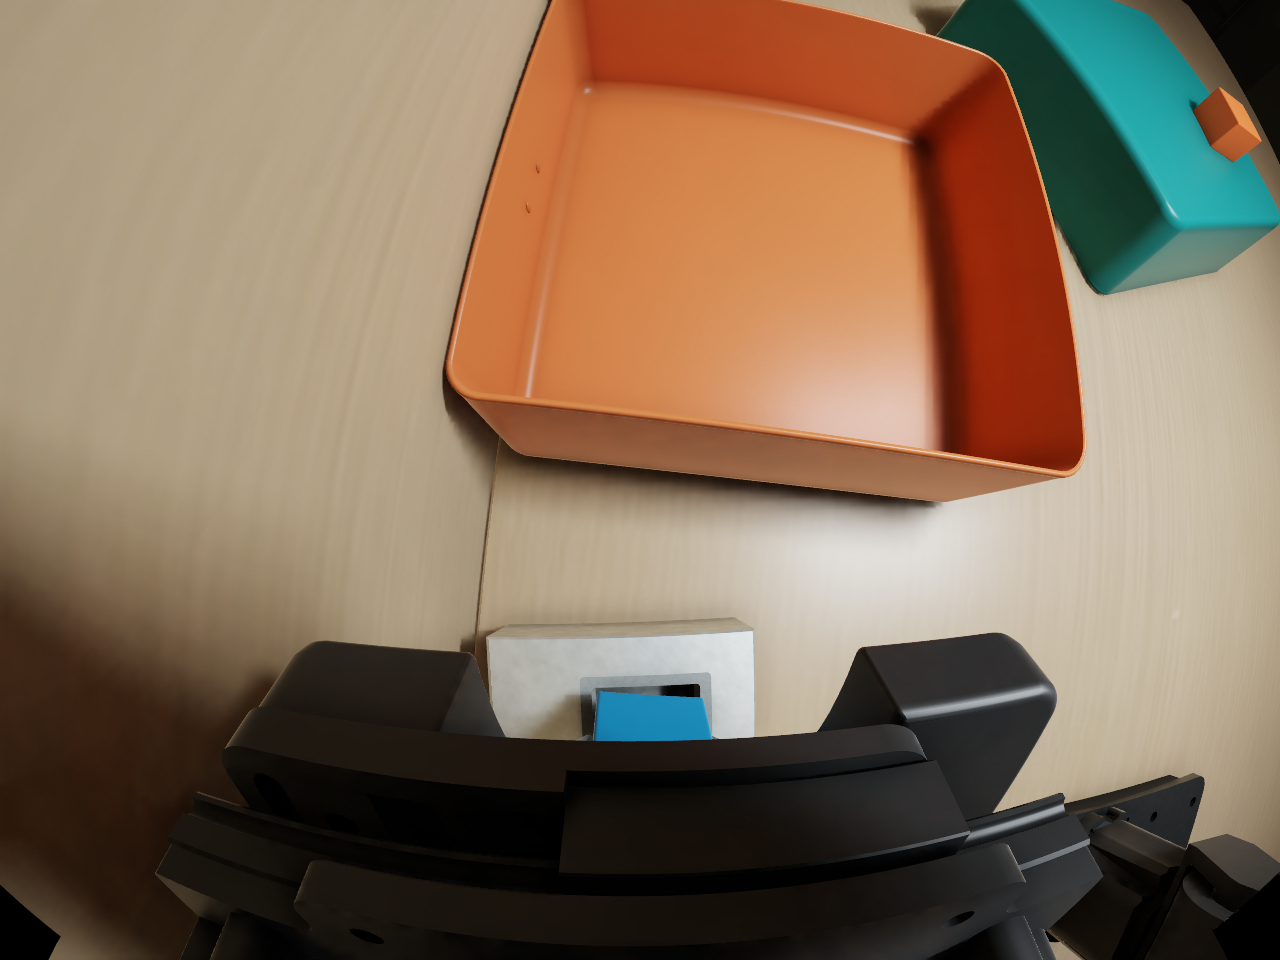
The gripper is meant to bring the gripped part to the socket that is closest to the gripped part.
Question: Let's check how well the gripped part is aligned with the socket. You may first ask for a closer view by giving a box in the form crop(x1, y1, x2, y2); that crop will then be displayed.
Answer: crop(550, 610, 750, 810)
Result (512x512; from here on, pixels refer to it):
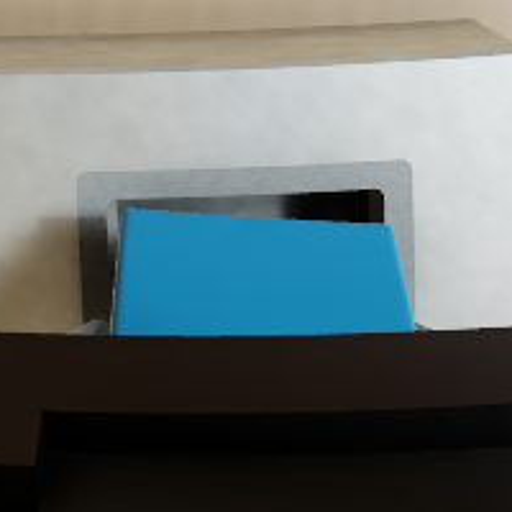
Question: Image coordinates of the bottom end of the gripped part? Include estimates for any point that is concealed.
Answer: x=245, y=321
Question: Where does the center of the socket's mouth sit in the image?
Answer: x=249, y=324
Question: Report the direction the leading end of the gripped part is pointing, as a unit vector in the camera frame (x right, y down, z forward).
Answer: [-0.02, -0.17, 0.99]
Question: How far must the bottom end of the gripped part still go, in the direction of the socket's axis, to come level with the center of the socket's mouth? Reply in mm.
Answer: 8 mm
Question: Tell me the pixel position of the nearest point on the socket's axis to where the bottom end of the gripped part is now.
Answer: x=252, y=345
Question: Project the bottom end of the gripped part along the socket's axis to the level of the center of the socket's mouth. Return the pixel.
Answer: x=243, y=300
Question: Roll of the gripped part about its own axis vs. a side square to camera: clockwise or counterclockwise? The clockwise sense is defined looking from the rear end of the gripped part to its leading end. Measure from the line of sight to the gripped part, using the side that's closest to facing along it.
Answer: clockwise
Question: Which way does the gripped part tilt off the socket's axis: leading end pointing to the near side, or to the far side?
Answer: near side
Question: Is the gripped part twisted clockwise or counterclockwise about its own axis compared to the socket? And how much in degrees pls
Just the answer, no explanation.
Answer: 7 degrees clockwise
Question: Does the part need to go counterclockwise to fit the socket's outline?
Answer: Yes
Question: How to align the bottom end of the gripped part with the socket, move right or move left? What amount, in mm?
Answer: 0 mm
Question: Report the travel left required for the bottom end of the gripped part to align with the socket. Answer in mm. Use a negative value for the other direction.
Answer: 0
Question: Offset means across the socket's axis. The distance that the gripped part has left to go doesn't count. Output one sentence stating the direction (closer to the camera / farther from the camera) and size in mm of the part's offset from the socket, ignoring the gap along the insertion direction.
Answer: The part is 3 mm closer to the camera.
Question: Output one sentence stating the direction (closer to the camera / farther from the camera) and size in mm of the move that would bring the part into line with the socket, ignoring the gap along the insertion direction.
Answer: Move it 3 mm farther from the camera.
